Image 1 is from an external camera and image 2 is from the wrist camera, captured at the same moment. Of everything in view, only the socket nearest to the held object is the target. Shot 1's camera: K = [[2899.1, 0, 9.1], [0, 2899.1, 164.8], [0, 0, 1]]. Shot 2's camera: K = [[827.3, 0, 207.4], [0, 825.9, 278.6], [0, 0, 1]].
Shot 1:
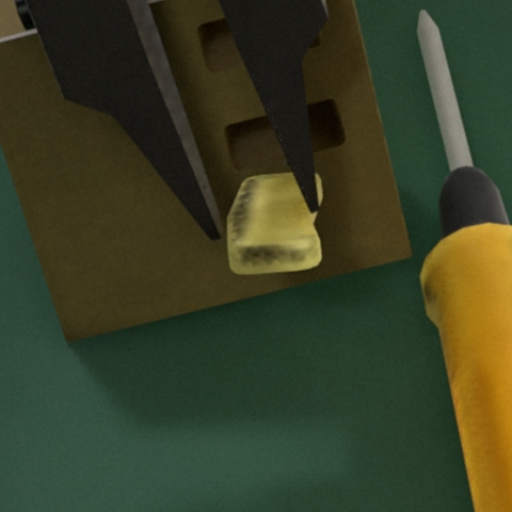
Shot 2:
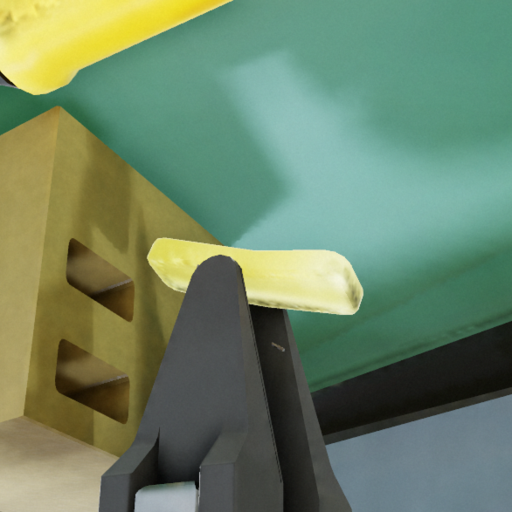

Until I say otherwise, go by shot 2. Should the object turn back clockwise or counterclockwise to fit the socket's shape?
counterclockwise

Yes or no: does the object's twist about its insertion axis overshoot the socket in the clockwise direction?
Yes

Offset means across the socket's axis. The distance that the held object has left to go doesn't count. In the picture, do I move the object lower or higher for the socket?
Move it higher in the picture.

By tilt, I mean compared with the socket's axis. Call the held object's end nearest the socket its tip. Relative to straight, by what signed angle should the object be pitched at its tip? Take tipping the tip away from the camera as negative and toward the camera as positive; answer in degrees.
+8.9°

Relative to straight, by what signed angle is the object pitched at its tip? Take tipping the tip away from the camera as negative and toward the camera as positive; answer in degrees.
-8.9°

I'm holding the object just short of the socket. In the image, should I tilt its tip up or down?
Down

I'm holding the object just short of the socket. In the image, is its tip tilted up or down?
Up

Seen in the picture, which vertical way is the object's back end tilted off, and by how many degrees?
Down, 21.9°

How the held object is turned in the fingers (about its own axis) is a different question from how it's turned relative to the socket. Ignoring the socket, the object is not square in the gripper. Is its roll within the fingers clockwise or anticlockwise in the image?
Clockwise

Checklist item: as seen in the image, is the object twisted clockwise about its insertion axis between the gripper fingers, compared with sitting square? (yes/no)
Yes

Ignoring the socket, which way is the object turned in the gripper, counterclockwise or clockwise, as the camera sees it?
It's turned clockwise in the gripper.

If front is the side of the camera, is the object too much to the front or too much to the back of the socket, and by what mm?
Too much to the back, 2.3 mm.

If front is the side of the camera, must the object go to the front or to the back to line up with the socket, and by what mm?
To the front, 2.3 mm.

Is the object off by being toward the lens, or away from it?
Away from the lens, 2.3 mm.
